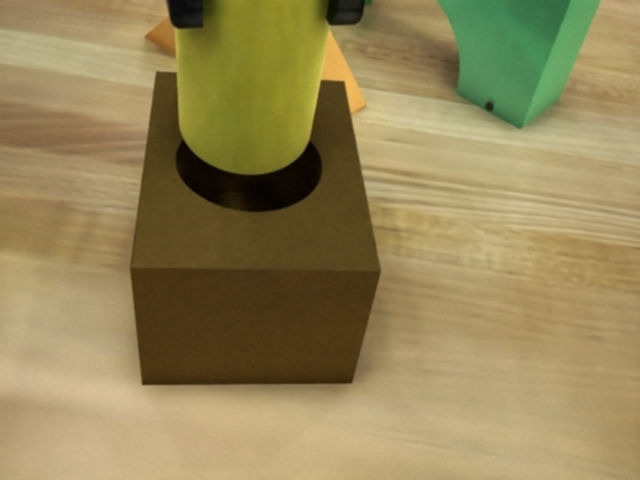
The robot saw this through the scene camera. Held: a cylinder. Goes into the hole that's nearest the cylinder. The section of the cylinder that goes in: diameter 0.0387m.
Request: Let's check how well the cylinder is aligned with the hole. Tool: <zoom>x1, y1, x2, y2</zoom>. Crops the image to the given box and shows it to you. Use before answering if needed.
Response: <zoom>110, 0, 410, 300</zoom>
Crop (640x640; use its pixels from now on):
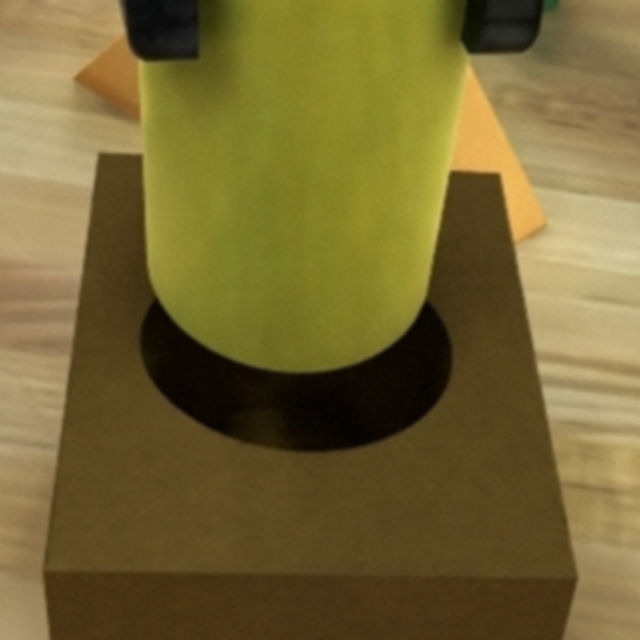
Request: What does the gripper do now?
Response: Tilt the cylinder's top 11° farther from the camera, pivoting on its bottom. Move the cylinder 2 mm right and 11 mm closer to the camera. Then guide it straight in.
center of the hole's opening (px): (298, 343)
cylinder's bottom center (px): (290, 262)
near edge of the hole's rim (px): (293, 451)
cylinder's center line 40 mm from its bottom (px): (312, 20)
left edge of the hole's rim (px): (137, 332)
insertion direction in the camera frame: [-0.11, 0.70, 0.70]
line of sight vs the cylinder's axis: 43°
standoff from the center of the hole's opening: 5 mm
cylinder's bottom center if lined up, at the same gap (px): (300, 311)
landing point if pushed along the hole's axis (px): (289, 293)
